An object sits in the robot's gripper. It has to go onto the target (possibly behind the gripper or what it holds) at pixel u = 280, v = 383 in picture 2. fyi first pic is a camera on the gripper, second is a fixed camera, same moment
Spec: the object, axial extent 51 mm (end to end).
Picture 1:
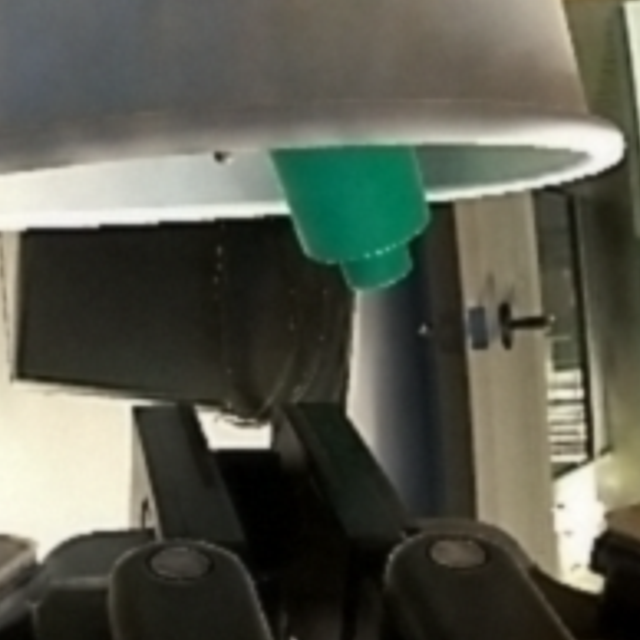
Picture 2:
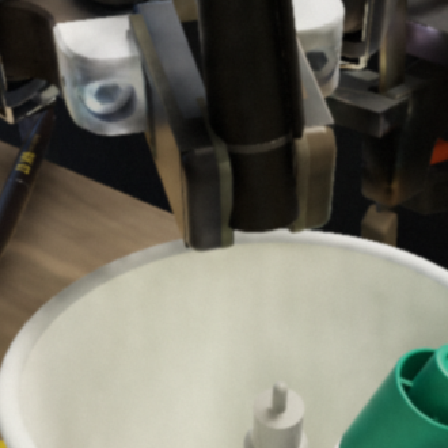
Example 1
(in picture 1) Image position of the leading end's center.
(231, 450)
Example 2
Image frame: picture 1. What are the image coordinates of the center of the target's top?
(226, 163)
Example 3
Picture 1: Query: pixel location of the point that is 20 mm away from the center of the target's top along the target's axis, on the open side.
(241, 338)
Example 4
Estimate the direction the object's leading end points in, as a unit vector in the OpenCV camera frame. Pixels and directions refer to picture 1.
[-0.02, -1.00, 0.04]
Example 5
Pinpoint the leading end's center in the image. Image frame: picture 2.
(261, 214)
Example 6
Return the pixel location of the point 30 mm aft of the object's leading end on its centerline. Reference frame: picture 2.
(240, 25)
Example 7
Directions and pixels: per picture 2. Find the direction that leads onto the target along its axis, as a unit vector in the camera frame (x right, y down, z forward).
[-0.06, 0.83, 0.55]
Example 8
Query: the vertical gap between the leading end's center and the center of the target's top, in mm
32.5 mm
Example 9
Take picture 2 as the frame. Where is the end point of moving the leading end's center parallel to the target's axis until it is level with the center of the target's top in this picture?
(265, 381)
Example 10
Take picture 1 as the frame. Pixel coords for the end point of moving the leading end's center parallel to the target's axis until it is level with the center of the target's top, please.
(208, 163)
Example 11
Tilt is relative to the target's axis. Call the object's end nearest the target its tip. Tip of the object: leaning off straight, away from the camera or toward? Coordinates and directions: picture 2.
Toward
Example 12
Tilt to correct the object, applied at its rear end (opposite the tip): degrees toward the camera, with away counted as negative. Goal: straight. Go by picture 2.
2°
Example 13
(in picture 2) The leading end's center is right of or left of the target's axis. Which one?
left
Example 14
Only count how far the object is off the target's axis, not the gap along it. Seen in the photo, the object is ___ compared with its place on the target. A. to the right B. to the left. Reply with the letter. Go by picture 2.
B
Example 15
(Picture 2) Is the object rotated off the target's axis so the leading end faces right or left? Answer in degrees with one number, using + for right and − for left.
+5
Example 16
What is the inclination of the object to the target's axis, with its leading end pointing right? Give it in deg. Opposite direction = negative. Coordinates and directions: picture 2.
+5
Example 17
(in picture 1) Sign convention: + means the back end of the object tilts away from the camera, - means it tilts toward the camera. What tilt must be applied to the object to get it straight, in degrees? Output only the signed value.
+4
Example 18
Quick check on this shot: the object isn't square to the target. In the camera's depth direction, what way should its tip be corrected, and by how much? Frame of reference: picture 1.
Toward the camera, 4°
